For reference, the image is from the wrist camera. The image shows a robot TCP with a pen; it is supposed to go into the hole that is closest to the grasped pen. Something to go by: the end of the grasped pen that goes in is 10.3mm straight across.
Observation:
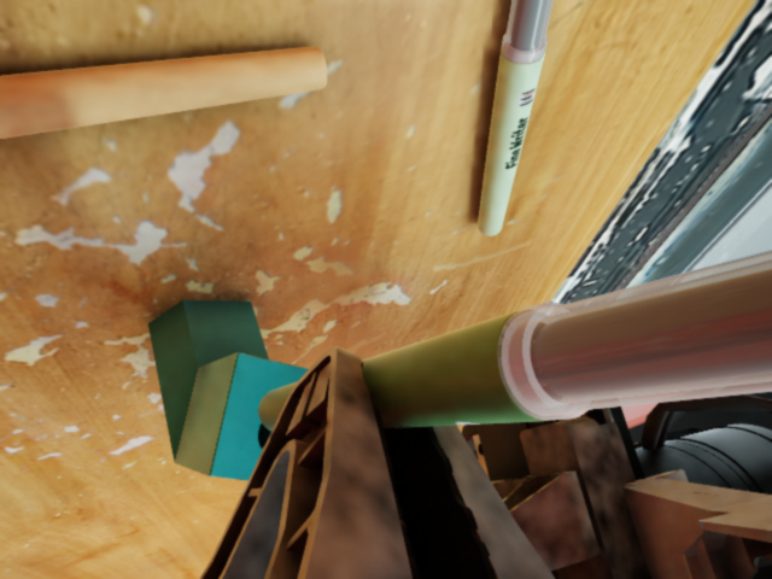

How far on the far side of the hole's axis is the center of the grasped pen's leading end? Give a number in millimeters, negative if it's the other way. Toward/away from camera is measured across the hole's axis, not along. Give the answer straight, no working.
-6.3
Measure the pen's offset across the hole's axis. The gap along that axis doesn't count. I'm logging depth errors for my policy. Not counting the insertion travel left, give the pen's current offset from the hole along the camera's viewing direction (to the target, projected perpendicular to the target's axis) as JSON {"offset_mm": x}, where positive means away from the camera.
{"offset_mm": -6.3}
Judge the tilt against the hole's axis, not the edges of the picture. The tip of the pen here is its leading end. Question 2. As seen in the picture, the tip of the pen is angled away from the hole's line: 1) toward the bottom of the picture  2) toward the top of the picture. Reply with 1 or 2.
1
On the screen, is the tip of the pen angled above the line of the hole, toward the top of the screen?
No
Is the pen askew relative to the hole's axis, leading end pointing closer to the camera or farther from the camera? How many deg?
closer, 0.8°
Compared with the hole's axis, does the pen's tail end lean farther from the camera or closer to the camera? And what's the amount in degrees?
farther, 0.8°
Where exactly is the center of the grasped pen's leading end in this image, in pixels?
(277, 410)
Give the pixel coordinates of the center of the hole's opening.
(281, 434)
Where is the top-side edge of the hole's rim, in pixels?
(282, 410)
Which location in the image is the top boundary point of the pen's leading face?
(278, 389)
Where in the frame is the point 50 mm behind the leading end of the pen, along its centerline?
(395, 389)
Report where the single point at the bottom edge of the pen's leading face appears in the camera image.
(276, 432)
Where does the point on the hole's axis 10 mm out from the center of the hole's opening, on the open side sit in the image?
(295, 435)
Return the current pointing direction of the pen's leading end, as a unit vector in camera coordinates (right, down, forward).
[-0.51, 0.24, 0.83]
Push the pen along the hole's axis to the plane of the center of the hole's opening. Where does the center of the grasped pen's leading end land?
(257, 411)
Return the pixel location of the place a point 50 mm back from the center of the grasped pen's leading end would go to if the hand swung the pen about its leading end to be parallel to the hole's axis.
(391, 405)
